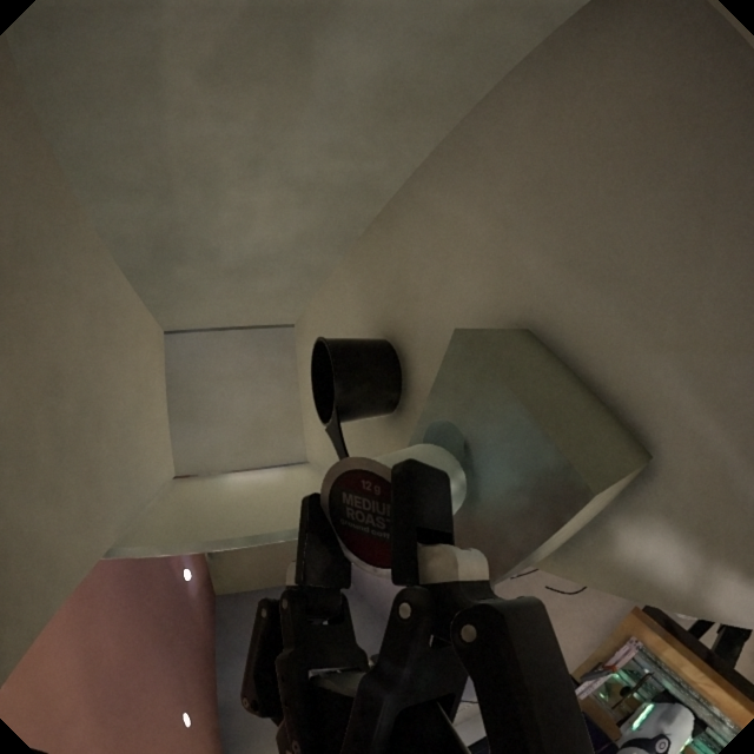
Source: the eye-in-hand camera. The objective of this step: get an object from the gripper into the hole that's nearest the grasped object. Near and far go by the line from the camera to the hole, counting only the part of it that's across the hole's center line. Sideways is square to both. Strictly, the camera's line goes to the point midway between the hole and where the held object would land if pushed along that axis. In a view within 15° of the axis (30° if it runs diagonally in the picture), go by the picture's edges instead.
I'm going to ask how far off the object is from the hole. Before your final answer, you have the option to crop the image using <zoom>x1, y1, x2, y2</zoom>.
<zoom>240, 360, 490, 610</zoom>
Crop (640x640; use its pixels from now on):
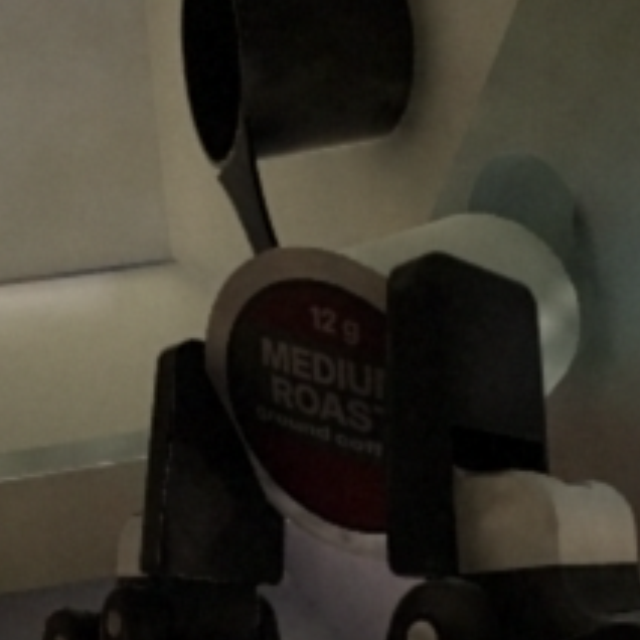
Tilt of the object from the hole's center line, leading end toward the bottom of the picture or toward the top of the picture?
Up
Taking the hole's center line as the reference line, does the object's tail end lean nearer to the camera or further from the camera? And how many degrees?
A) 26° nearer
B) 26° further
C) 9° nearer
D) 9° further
A
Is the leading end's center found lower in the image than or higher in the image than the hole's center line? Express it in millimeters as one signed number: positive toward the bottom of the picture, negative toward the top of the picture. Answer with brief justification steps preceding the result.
Leading end at [489, 307], hole at [525, 262]
Gap along the axis ≈ 8.8 mm
Pushed straight in, it lands at [530, 297]
Its miss has a component of 35.0 px toward the bottom of the picture
Scale that way ≈ 5.44 px/mm
Offset = 35.0 / 5.44 = 6.4 mm
=> 6.4
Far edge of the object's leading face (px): [414, 333]
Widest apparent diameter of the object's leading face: 198 px
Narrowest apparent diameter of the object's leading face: 164 px
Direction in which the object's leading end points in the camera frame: [0.61, -0.10, 0.79]
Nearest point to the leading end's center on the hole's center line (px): [484, 272]
